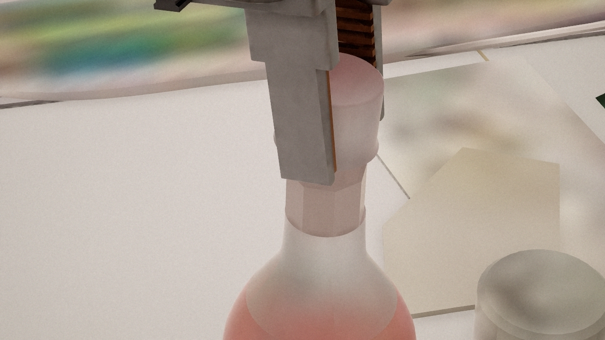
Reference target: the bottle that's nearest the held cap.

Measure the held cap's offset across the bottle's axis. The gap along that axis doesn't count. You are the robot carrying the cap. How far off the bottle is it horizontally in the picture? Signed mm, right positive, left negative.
-1 mm

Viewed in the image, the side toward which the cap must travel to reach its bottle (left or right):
Right

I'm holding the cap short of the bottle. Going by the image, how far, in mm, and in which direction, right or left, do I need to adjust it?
1 mm, right

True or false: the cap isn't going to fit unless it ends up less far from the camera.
True

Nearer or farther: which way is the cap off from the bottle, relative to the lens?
Farther

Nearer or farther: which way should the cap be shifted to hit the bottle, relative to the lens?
Nearer

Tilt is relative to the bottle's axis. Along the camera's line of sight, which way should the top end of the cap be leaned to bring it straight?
Toward the camera

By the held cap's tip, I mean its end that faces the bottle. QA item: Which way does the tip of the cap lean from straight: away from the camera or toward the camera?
The tip leans 3° toward the camera.

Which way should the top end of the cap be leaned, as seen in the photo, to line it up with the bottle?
Left

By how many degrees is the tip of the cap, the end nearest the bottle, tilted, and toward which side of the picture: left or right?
4° to the left
